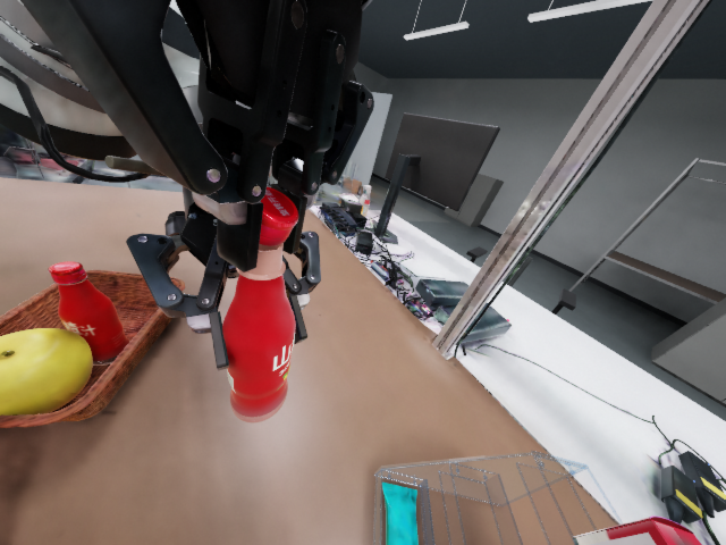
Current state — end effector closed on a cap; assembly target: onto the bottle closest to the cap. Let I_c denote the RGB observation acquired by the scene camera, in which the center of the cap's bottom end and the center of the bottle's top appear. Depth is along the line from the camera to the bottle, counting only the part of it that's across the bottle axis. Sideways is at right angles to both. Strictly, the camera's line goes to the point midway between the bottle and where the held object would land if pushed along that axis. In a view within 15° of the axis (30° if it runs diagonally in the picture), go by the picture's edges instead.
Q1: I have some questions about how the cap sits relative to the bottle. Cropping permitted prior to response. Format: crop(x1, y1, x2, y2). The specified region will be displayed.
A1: crop(200, 160, 320, 280)
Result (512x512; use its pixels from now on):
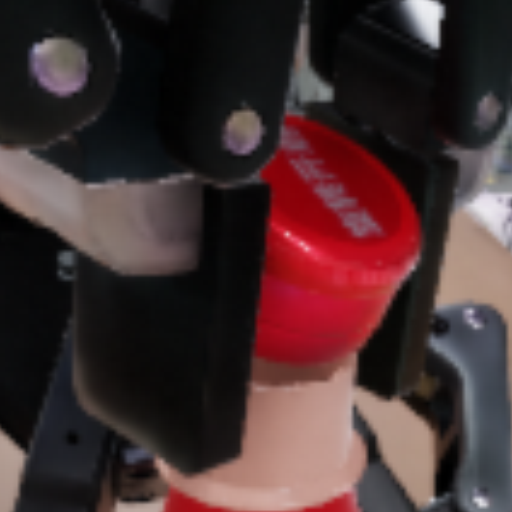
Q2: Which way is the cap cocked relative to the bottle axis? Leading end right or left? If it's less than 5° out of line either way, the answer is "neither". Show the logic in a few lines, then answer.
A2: Leading end at (270, 285)
10 mm back along its center line: (297, 234)
If it were straight, that would be at (272, 214)
The difference has a component of 25.7 px right
At about 8.48 px/mm, that's 25.7 / 8.48 = 3.0 mm
Its top leans asin(3.0 / 10) = 17° that way, so its leading end points left
So: Left
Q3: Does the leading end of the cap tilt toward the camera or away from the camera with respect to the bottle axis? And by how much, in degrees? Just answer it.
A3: Away, 20°
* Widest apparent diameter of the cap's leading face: 233 px
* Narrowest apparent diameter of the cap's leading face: 136 px
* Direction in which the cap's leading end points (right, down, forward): [-0.62, 0.55, 0.57]
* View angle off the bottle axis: 63°
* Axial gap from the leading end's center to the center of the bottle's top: 9.1 mm
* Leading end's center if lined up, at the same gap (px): (268, 285)
